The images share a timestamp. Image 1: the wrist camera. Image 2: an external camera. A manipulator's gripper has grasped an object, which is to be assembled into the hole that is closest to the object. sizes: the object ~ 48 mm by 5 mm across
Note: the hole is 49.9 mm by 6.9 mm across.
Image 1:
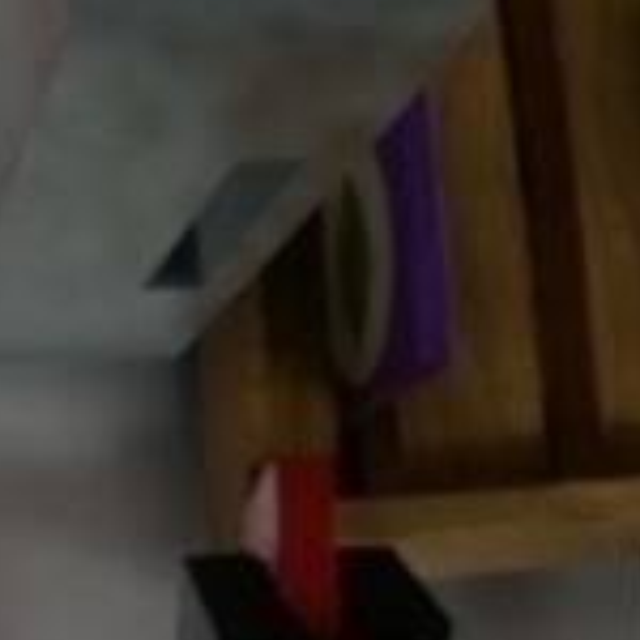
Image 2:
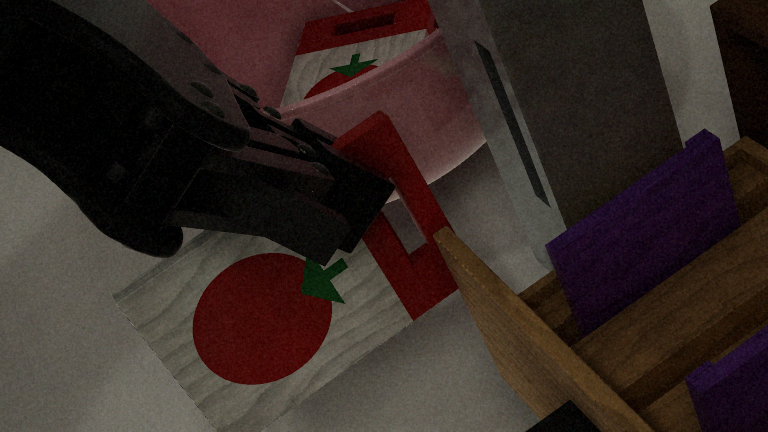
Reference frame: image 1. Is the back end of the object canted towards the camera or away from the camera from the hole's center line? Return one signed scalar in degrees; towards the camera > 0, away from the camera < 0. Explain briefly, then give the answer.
If it were straight, the object would be seen about 83° from end-on
It's seen about 84° from end-on
Its back end leans 84 - 83 = 1° away from the camera, so its leading end points towards the camera
Answer: -1
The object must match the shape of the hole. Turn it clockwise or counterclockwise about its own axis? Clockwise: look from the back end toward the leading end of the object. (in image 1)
clockwise
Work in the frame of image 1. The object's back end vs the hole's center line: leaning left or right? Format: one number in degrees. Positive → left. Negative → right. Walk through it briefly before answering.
Leading end at (281, 484)
10 mm back along its center line: (285, 587)
If it were straight, that would be at (286, 587)
The difference has a component of 1.0 px left
At about 10.47 px/mm, that's 1.0 / 10.47 = 0.1 mm
Its back end leans asin(0.1 / 10) = 1° that way, so its leading end points right
Answer: +1
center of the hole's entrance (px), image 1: (216, 231)
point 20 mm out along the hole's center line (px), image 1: (228, 428)
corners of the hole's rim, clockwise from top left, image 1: (235, 160), (309, 158), (200, 288), (139, 290)
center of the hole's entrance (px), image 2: (514, 127)
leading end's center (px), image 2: (431, 194)
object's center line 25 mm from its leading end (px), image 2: (341, 258)
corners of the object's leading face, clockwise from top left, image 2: (379, 108), (388, 115), (479, 274), (469, 266)
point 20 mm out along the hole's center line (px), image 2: (444, 175)
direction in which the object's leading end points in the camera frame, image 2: [0.81, -0.57, 0.12]
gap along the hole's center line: 26.0 mm
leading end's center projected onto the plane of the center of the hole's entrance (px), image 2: (523, 132)
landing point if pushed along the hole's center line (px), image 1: (265, 226)
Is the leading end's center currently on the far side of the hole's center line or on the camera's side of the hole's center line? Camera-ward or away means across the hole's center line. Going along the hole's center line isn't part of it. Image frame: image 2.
camera's side
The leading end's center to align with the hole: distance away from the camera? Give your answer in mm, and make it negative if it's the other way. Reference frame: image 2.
+4.5
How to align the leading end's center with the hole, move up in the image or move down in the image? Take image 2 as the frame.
up
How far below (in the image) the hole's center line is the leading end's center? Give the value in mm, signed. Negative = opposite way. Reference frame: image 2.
+2.0
